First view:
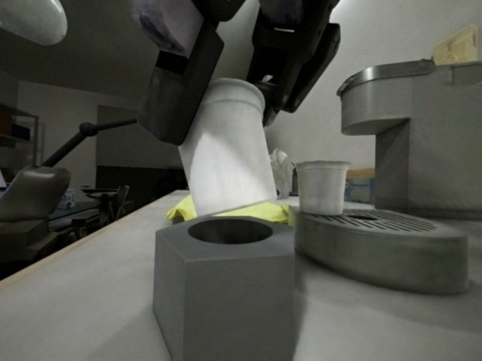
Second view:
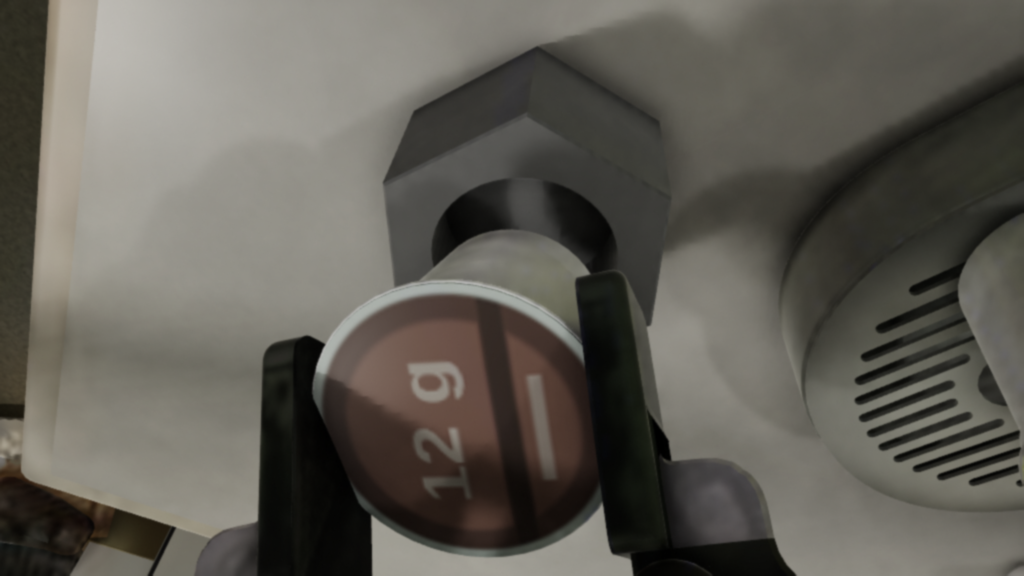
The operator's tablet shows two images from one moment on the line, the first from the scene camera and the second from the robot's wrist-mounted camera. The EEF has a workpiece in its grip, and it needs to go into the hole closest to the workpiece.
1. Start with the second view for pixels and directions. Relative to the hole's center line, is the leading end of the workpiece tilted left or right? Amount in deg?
right, 8°
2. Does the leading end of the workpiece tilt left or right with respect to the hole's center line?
right
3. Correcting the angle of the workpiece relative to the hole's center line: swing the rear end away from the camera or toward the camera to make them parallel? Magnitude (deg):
away, 15°
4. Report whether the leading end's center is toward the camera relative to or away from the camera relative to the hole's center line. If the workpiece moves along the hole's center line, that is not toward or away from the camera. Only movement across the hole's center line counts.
away
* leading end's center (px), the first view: (238, 208)
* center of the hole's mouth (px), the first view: (231, 228)
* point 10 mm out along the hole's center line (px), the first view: (231, 207)
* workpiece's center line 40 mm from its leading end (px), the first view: (219, 127)
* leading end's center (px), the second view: (515, 311)
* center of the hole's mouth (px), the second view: (523, 259)
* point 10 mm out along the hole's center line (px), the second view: (520, 288)
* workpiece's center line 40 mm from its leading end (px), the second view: (470, 411)
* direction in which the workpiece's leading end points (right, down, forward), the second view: [0.18, -0.37, 0.91]
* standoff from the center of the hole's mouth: 10.3 mm
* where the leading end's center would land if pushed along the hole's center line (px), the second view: (519, 281)
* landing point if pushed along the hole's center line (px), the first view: (237, 231)
